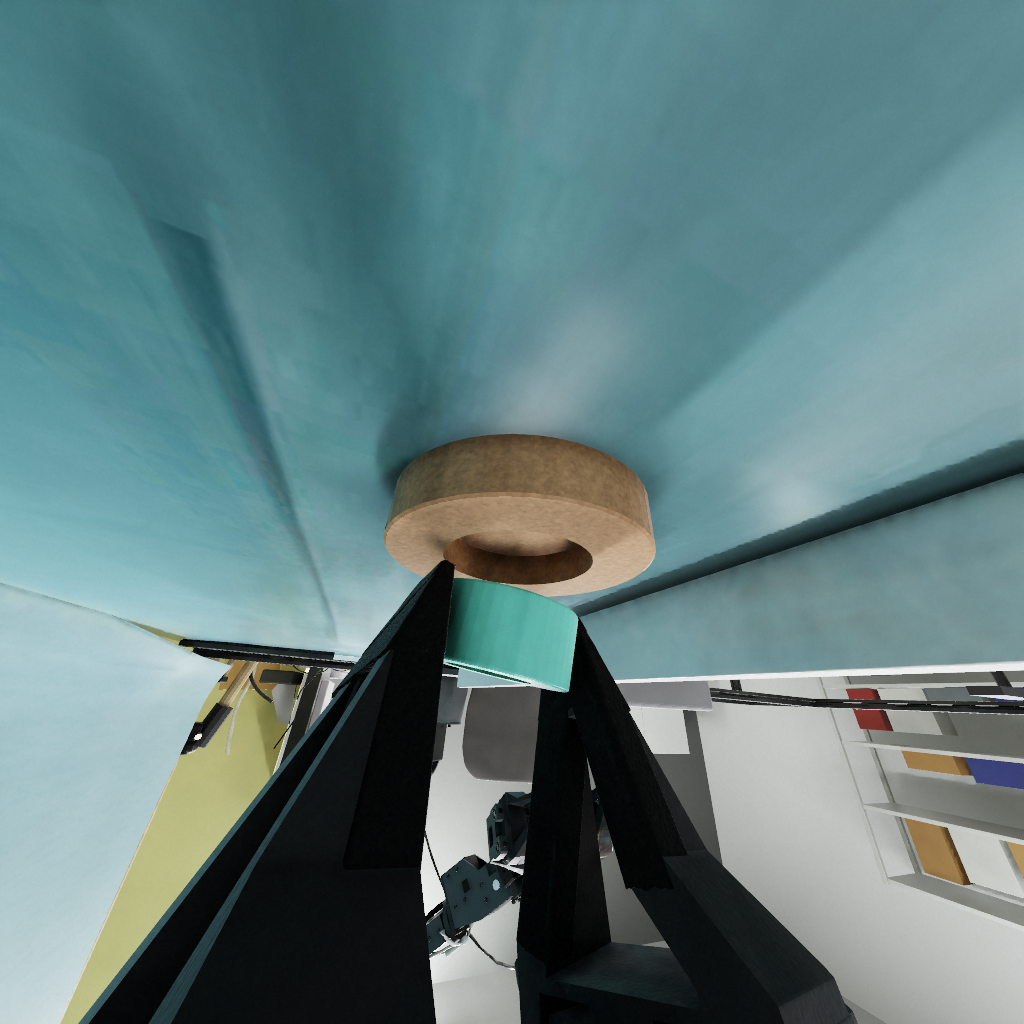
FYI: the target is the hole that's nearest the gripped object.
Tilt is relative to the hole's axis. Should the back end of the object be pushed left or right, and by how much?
Right, 9.5°
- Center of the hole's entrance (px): (517, 562)
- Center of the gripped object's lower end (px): (504, 603)
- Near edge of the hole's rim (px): (520, 530)
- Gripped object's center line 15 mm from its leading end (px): (492, 657)
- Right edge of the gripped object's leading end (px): (577, 620)
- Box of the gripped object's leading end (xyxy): [433, 576, 578, 624]
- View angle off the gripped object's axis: 77.7°
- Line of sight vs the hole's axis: 69.6°
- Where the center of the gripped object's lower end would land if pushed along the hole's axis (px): (507, 560)
